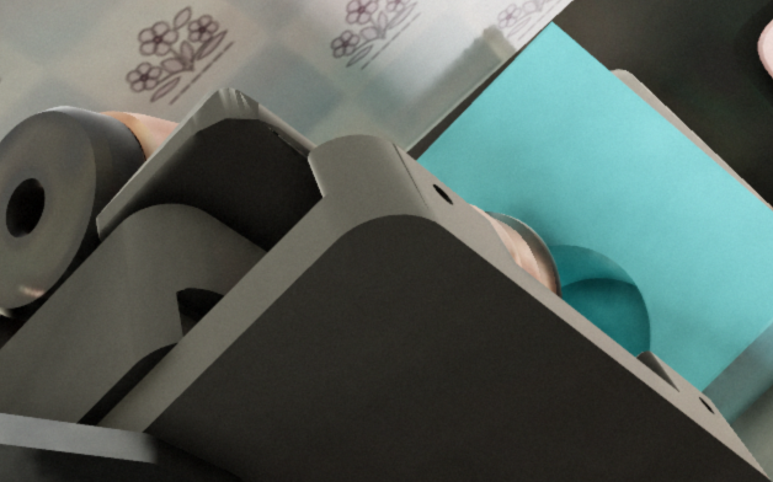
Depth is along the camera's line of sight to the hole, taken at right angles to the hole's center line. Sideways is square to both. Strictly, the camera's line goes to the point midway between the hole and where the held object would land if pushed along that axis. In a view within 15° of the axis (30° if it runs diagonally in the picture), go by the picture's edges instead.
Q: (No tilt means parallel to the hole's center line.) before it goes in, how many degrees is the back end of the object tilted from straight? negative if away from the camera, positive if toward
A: -5°

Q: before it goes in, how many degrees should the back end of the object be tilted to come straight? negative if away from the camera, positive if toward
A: +5°

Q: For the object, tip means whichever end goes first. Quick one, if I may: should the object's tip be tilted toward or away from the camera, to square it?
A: Away

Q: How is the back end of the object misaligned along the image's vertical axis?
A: Tilted down

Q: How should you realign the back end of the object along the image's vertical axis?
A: Tilt it up

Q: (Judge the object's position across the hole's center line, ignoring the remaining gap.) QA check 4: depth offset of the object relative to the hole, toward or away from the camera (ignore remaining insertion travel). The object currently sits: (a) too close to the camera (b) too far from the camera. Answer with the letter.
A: b
